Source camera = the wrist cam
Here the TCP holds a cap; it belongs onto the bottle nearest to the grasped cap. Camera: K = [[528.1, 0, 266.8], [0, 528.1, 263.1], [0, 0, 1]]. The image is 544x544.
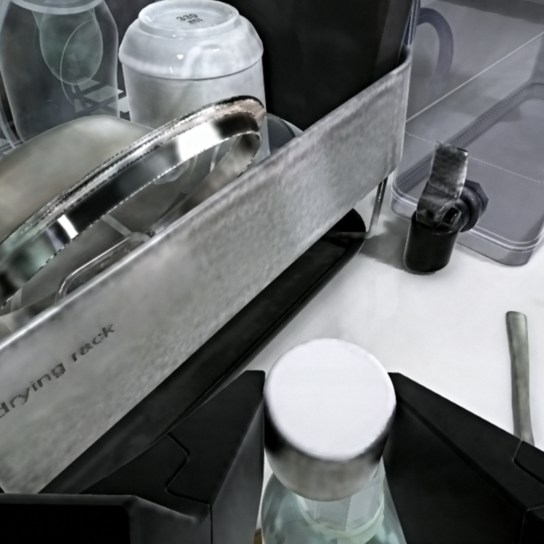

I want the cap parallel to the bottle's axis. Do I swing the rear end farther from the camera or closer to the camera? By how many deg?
farther, 7°
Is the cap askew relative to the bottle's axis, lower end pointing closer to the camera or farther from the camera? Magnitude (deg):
farther, 7°
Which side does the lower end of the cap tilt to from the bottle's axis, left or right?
left
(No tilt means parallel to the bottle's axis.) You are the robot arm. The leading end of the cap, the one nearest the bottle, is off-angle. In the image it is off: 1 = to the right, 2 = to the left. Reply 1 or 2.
2
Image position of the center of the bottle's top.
[346, 451]
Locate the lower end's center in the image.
[322, 441]
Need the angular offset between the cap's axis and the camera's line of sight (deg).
22°
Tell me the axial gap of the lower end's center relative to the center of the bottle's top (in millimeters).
3.6 mm
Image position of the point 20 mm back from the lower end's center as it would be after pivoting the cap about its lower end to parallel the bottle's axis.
[327, 382]
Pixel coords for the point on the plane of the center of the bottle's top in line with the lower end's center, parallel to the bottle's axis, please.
[321, 450]
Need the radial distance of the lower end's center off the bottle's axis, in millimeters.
5.0 mm
